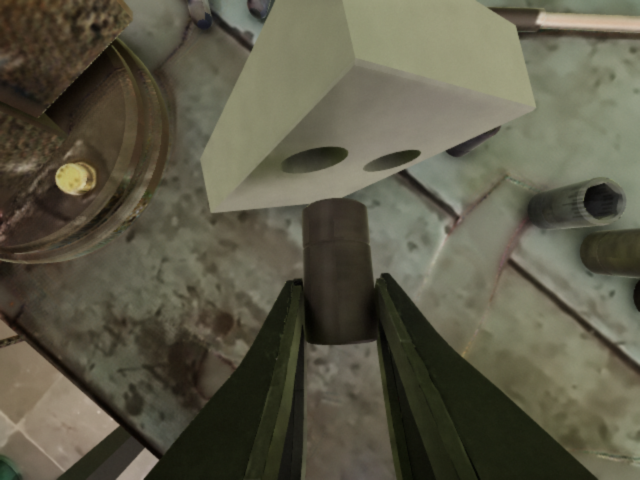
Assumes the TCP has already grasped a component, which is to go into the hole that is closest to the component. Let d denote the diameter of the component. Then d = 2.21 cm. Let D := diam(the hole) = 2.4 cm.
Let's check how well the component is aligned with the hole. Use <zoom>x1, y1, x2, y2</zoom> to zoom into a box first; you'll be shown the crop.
<zoom>200, 150, 470, 420</zoom>
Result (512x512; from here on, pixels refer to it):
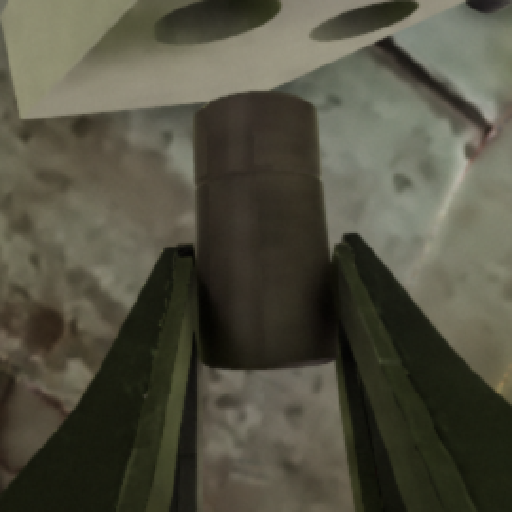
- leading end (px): [254, 112]
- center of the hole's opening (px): [216, 21]
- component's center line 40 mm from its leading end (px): [268, 346]
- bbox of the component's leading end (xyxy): [192, 88, 316, 132]
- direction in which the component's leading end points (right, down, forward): [-0.04, -0.97, 0.25]
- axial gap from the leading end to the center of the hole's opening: 18 mm
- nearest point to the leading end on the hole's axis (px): [236, 116]
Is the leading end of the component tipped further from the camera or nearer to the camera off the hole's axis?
further
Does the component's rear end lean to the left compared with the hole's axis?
yes
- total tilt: 15 degrees
